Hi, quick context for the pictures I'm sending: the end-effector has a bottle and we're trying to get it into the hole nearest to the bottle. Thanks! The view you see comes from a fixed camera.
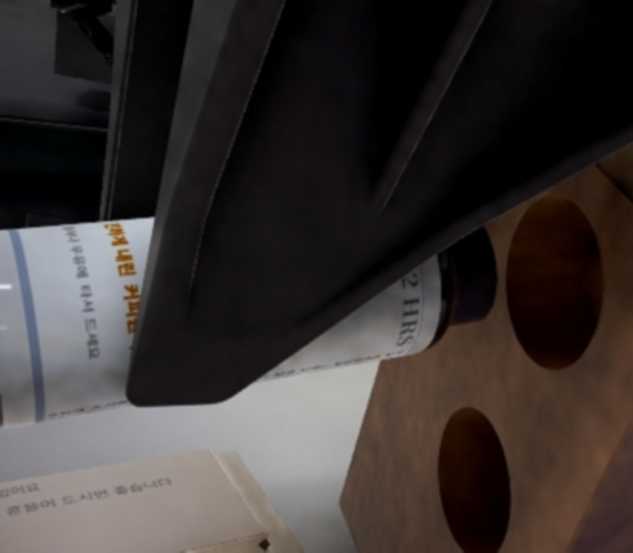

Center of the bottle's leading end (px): x=467, y=267
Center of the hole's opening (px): x=550, y=282
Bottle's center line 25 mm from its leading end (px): x=317, y=286
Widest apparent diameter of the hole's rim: 174 px
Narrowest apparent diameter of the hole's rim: 97 px
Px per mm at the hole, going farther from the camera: 3.5
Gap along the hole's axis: 11.4 mm
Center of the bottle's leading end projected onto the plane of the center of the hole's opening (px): x=529, y=267
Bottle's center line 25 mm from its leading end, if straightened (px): x=315, y=266
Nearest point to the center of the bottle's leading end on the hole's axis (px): x=487, y=283
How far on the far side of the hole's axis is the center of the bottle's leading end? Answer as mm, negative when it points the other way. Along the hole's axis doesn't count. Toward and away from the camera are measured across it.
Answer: 6.3
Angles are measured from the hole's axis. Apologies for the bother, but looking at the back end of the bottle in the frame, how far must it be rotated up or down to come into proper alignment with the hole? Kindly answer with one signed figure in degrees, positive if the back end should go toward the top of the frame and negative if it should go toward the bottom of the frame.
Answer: +7°
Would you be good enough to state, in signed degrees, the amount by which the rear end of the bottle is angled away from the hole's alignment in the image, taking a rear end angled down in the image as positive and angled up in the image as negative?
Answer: +7°
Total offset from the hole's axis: 6.8 mm
